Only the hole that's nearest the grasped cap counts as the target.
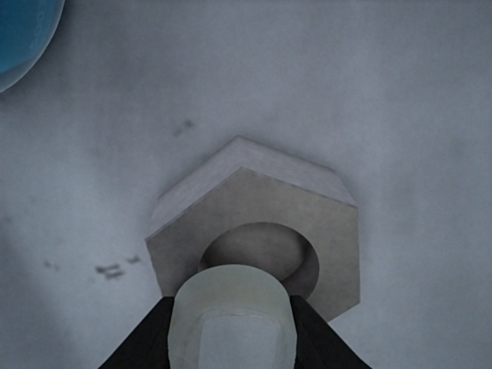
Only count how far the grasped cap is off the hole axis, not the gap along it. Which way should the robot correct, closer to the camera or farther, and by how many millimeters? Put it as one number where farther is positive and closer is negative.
-7 mm
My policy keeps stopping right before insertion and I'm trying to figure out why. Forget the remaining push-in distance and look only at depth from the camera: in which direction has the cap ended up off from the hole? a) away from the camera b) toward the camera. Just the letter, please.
a
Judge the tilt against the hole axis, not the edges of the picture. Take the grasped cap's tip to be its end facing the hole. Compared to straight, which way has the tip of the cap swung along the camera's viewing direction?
Toward the camera
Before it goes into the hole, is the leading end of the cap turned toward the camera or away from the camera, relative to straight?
toward
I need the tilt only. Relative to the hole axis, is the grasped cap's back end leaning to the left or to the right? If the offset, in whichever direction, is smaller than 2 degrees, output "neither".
neither
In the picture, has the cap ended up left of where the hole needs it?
Yes
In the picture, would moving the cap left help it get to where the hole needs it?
No
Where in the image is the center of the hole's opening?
[259, 274]
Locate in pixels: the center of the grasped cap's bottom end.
[232, 310]
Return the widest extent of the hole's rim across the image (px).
122 px
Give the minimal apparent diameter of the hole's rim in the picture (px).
98 px
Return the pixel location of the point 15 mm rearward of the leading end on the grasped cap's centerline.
[232, 357]
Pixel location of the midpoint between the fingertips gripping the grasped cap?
[232, 313]
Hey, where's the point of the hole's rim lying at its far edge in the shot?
[261, 320]
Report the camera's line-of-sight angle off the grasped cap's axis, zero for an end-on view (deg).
45 degrees
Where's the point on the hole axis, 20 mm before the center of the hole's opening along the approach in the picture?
[266, 329]
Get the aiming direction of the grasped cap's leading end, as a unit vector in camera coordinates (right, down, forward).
[-0.04, -0.45, 0.89]
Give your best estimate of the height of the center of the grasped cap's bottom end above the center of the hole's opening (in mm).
5 mm
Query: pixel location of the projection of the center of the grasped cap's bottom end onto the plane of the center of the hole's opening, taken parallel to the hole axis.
[231, 298]
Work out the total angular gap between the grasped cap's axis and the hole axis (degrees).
2 degrees
